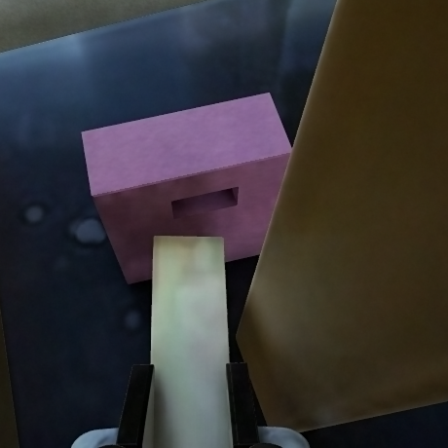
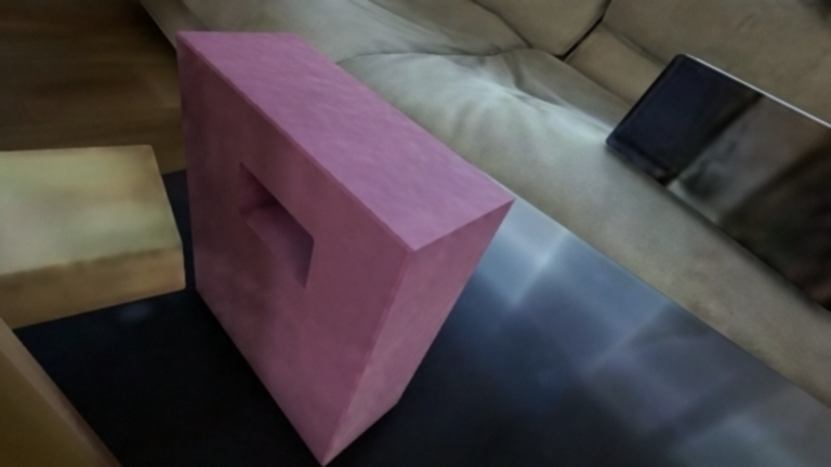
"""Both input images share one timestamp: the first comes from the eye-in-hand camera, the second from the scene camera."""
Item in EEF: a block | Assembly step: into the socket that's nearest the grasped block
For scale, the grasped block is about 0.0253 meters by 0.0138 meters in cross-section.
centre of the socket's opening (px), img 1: (205, 203)
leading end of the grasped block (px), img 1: (187, 243)
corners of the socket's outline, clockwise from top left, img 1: (171, 201), (238, 186), (237, 205), (173, 219)
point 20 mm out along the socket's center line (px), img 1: (218, 249)
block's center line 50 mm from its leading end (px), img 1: (189, 383)
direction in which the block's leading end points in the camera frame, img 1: [0.00, -0.88, 0.48]
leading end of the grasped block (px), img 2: (168, 215)
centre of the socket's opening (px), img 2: (272, 224)
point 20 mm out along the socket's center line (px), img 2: (165, 260)
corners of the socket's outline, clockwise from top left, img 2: (239, 160), (314, 239), (305, 290), (238, 213)
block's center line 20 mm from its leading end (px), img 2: (23, 235)
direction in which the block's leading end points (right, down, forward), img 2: [0.79, -0.18, 0.58]
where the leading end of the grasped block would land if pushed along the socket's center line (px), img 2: (245, 195)
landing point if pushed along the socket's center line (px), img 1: (178, 209)
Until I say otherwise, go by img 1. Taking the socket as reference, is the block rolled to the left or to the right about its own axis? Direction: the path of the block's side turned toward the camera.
right
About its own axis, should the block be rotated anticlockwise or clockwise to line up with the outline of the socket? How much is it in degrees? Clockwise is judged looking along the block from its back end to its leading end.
anticlockwise, 6.3°
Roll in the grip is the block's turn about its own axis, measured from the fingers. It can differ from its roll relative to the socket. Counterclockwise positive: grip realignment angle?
+5.9°
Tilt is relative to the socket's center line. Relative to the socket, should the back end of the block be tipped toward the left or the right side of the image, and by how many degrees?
Toward the right side, 12.0 degrees
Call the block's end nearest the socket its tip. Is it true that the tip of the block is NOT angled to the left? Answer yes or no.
yes
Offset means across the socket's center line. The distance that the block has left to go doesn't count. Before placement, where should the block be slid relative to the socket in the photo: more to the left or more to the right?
It should be slid more to the right.
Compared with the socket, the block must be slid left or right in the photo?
Right
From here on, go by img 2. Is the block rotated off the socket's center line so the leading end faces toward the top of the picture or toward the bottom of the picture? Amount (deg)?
down, 8.6°
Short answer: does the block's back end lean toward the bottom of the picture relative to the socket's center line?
no
